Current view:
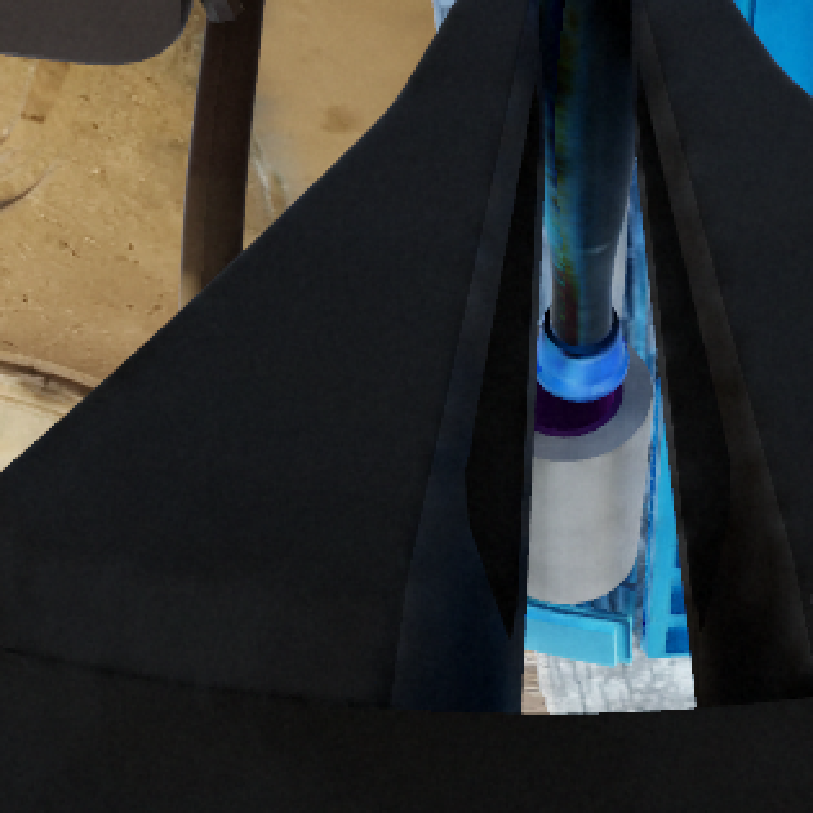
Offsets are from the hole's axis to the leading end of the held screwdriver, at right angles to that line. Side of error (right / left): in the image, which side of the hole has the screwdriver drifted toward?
Right

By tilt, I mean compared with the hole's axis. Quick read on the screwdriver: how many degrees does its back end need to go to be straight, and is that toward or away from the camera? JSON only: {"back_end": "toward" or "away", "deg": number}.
{"back_end": "away", "deg": 4.5}
